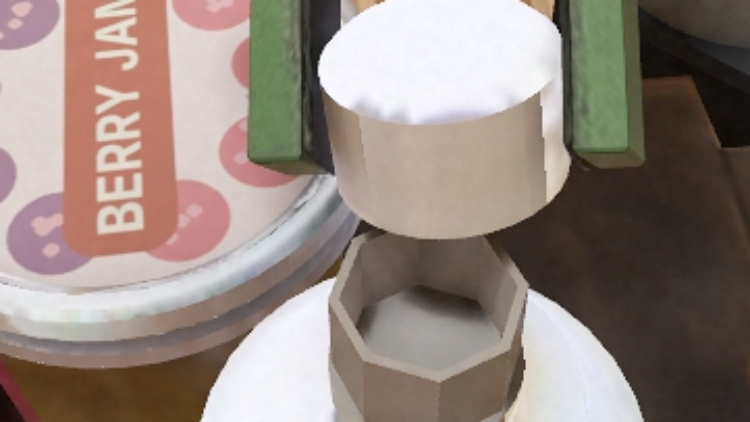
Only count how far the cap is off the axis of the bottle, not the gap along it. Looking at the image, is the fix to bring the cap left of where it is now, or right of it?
The fix is to bring it left.
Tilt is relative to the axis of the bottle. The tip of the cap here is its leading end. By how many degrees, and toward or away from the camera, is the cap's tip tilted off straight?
16 degrees, toward the camera.
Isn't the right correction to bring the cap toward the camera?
Yes
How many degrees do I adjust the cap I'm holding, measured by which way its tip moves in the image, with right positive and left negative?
-7°
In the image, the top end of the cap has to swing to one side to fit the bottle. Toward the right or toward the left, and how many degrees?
Toward the right, 7°
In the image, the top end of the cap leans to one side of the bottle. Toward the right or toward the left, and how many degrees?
Toward the left, 7°
